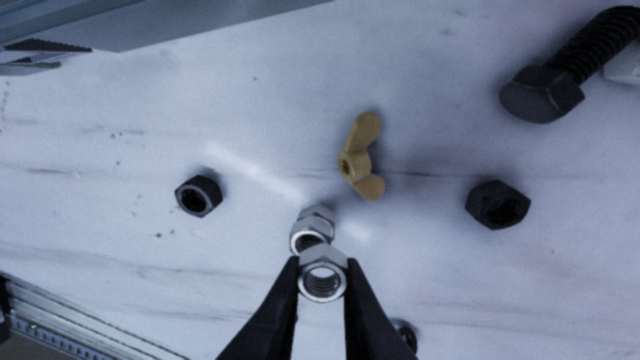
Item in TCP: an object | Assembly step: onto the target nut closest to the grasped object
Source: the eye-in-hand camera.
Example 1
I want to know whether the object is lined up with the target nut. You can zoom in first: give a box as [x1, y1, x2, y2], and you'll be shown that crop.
[250, 170, 390, 310]
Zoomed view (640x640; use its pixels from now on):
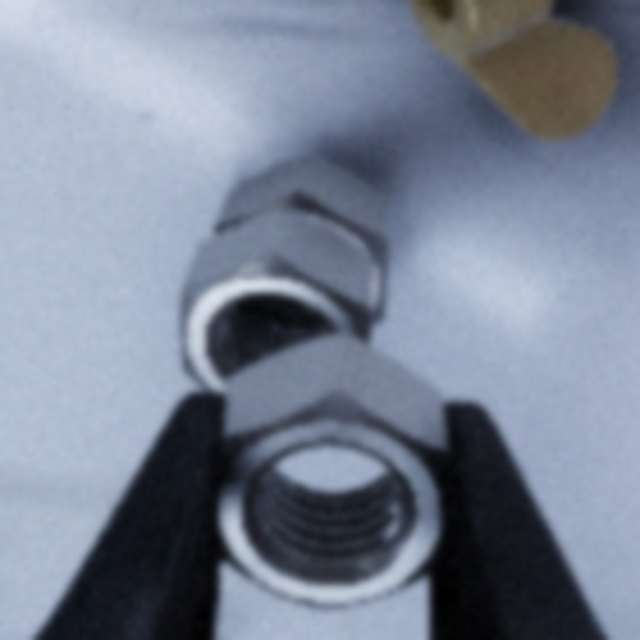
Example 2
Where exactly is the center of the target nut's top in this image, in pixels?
(271, 348)
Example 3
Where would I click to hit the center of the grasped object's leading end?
(331, 430)
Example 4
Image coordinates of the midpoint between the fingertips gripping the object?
(331, 452)
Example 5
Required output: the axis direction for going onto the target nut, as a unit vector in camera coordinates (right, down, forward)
[0.12, -0.40, 0.91]
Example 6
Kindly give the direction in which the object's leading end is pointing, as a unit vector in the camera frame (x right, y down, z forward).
[0.03, -0.29, 0.96]
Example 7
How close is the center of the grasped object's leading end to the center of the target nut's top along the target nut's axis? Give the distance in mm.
12 mm
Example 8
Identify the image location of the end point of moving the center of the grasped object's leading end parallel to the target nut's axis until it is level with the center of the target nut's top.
(342, 352)
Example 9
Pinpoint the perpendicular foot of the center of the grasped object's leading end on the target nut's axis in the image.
(252, 425)
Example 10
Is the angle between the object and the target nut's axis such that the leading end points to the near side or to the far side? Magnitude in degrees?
far side, 8 degrees
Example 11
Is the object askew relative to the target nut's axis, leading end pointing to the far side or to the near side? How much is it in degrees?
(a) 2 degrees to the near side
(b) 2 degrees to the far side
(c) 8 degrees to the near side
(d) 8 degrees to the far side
d
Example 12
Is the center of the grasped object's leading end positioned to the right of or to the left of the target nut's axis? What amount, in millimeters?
right, 9 mm
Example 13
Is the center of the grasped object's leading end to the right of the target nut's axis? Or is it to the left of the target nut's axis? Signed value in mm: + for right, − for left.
+9
